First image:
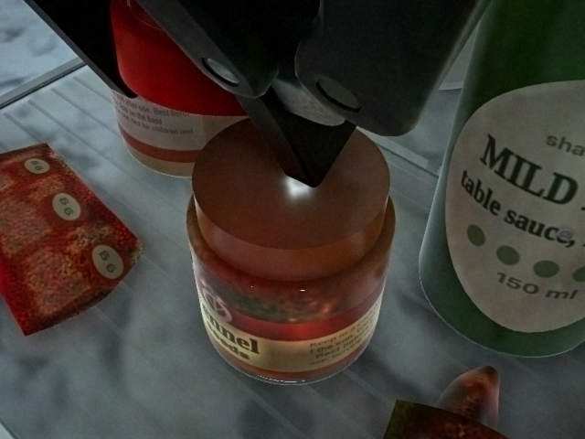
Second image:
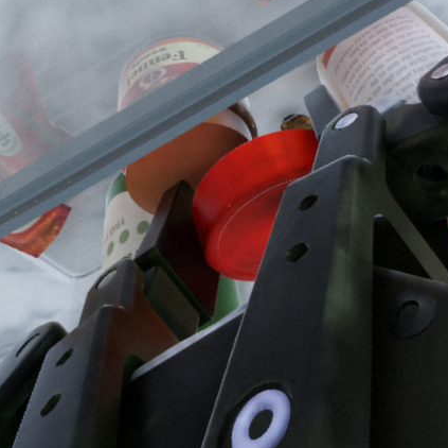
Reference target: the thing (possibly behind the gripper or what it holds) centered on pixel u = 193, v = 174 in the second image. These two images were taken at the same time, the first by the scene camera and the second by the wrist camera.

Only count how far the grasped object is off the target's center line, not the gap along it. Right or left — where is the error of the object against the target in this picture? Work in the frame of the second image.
Right
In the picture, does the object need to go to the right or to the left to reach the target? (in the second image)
It needs to go to the left.
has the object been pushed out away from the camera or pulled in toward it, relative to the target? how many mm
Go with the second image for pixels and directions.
pulled in toward the camera, 2.2 mm
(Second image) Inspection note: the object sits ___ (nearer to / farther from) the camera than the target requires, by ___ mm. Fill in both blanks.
Nearer to, 2.2 mm
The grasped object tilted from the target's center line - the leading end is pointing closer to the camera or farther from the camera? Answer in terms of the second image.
closer
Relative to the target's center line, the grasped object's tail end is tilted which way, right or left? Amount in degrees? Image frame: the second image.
6 degrees right
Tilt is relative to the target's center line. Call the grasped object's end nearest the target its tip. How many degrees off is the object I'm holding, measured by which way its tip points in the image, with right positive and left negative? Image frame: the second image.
-6°
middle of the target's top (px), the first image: [291, 172]
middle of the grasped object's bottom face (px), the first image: [232, 60]
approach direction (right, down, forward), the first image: [0.00, 0.67, 0.74]
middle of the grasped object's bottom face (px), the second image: [271, 190]
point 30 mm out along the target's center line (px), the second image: [207, 263]
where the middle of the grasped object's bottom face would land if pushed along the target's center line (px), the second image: [259, 152]
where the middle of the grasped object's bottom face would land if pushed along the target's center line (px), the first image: [237, 119]
